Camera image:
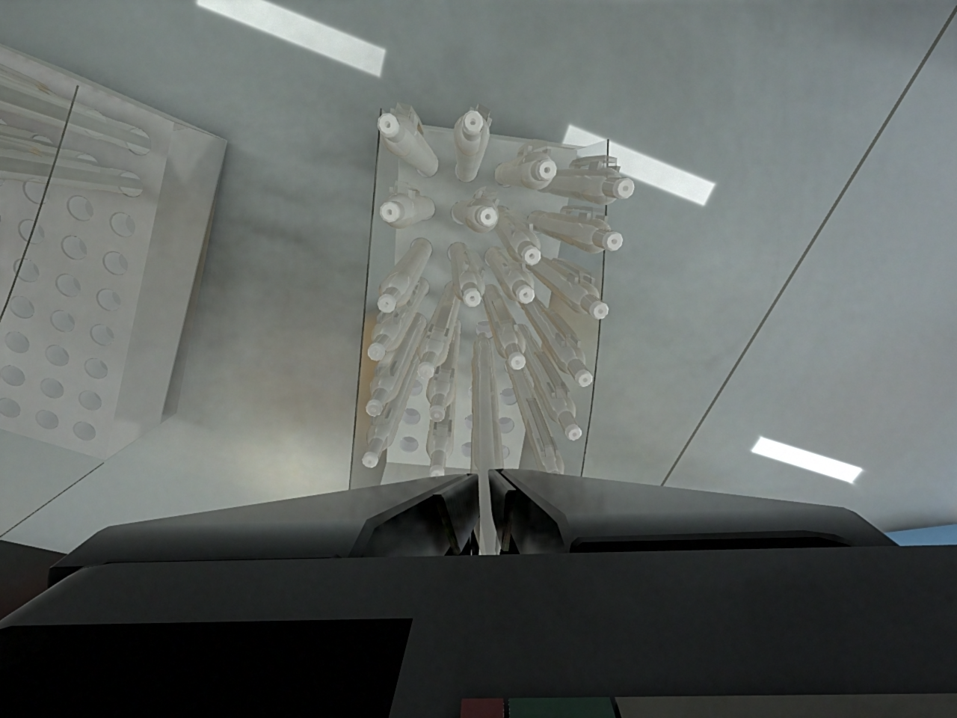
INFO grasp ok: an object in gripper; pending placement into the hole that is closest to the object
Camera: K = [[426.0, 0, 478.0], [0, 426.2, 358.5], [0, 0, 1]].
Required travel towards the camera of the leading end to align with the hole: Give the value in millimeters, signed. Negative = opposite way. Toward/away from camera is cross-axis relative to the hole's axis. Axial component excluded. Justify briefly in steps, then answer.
Leading end at [482, 335], hole at [485, 330]
Gap along the axis ≈ 2.3 mm
Pushed straight in, it lands at [482, 333]
Its miss has a component of 3.2 px farther from the camera
Scale that way ≈ 1.9 px/mm
Offset = 3.2 / 1.9 = 1.7 mm
Answer: 1.7
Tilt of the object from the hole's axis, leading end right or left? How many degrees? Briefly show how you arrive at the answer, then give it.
Leading end at [482, 335]
50 mm back along its center line: [484, 378]
If it were straight, that would be at [486, 378]
The difference has a component of 2.0 px left
At about 2.6 px/mm, that's 2.0 / 2.6 = 0.8 mm
Its tail end leans asin(0.8 / 50) = 1° that way, so its leading end points right
Answer: right, 1 deg
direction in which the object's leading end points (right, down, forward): [0.00, -0.39, 0.92]
